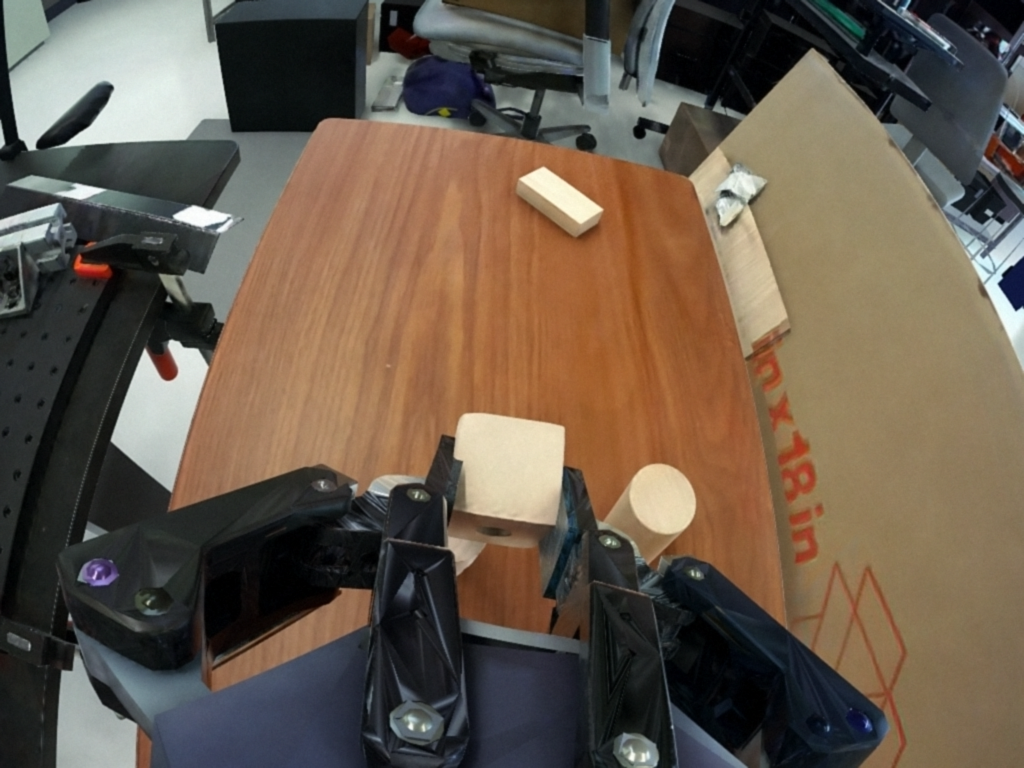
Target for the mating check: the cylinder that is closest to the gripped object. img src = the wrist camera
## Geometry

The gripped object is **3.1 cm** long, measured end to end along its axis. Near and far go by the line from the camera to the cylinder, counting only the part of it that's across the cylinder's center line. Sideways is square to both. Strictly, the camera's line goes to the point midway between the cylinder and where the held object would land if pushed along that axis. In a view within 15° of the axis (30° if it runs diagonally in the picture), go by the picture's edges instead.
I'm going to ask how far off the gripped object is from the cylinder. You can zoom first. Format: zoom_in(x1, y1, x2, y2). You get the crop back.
zoom_in(350, 390, 580, 620)
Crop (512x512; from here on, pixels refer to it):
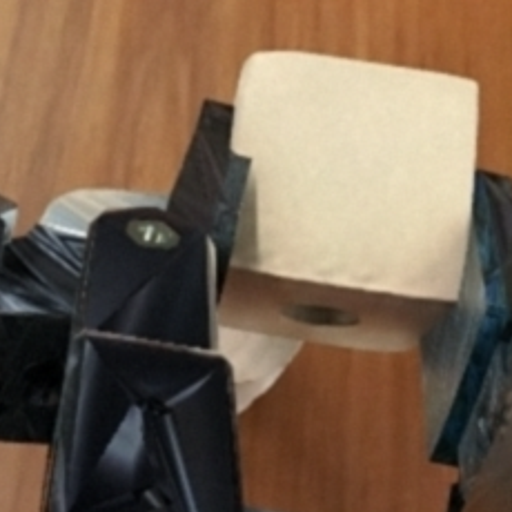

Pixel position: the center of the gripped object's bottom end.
(314, 241)

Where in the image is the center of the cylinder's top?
(228, 298)

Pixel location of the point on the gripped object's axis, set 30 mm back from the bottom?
(355, 166)

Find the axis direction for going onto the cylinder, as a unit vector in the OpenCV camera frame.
[-0.18, 0.49, 0.85]

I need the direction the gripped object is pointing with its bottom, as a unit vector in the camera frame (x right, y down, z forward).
[-0.20, 0.49, 0.85]

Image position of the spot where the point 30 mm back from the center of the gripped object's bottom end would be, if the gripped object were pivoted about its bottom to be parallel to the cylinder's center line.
(352, 167)

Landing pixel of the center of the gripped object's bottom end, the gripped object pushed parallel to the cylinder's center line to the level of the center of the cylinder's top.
(283, 299)

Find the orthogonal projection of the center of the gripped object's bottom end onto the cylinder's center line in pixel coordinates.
(248, 240)

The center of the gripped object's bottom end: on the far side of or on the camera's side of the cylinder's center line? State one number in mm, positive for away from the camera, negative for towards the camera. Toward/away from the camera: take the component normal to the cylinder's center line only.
3.6

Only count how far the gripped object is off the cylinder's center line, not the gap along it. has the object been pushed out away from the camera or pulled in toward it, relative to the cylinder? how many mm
pushed out away from the camera, 3.6 mm

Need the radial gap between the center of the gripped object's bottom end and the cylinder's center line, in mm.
9.2 mm
